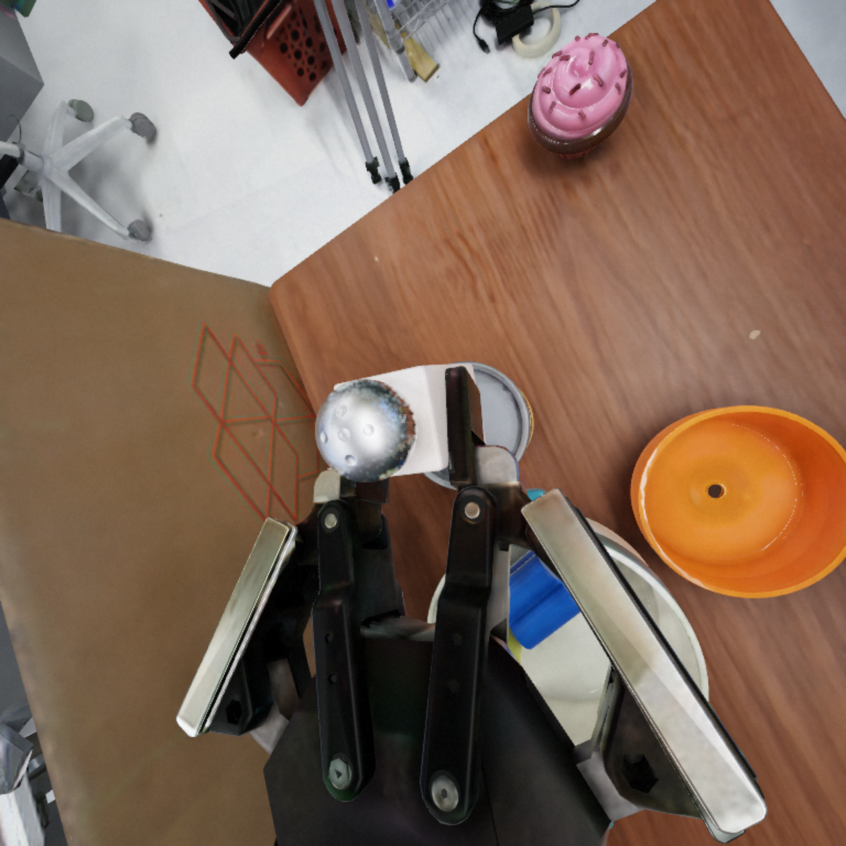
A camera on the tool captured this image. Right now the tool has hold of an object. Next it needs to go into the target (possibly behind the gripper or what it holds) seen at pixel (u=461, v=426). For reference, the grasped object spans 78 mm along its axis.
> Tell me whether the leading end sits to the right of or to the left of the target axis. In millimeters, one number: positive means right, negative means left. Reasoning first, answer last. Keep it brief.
Leading end at (439, 412), target at (461, 426)
Gap along the axis ≈ 33.8 mm
Pushed straight in, it lands at (459, 412)
Its miss has a component of 2.4 px left
Scale that way ≈ 1.92 px/mm
Offset = 2.4 / 1.92 = 1.2 mm
So: -1.2
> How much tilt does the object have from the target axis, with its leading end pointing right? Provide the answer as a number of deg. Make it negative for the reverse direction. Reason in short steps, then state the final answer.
Leading end at (439, 412)
50 mm back along its center line: (393, 424)
If it were straight, that would be at (389, 413)
The difference has a component of 3.8 px right
At about 3.08 px/mm, that's 3.8 / 3.08 = 1.2 mm
Its back end leans asin(1.2 / 50) = 1° that way, so its leading end points left
So: -1
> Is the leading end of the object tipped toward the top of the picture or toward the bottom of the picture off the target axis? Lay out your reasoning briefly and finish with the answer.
Leading end at (439, 412)
50 mm back along its center line: (393, 424)
If it were straight, that would be at (389, 413)
The difference has a component of 10.3 px toward the bottom of the picture
At about 3.38 px/mm, that's 10.3 / 3.38 = 3.0 mm
Its back end leans asin(3.0 / 50) = 3° that way, so its leading end points toward the top of the picture
So: up
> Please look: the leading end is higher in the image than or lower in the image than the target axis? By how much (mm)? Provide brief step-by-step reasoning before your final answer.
Leading end at (439, 412), target at (461, 426)
Gap along the axis ≈ 33.8 mm
Pushed straight in, it lands at (459, 412)
Its miss has a component of 13.9 px toward the top of the picture
Scale that way ≈ 1.97 px/mm
Offset = 13.9 / 1.97 = 7.1 mm
So: 7.1 mm higher
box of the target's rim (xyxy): [408, 368, 521, 483]
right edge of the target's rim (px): (522, 427)
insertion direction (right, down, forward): [0.34, -0.03, 0.94]
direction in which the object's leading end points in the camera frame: [0.32, -0.09, 0.94]
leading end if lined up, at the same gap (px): (442, 429)
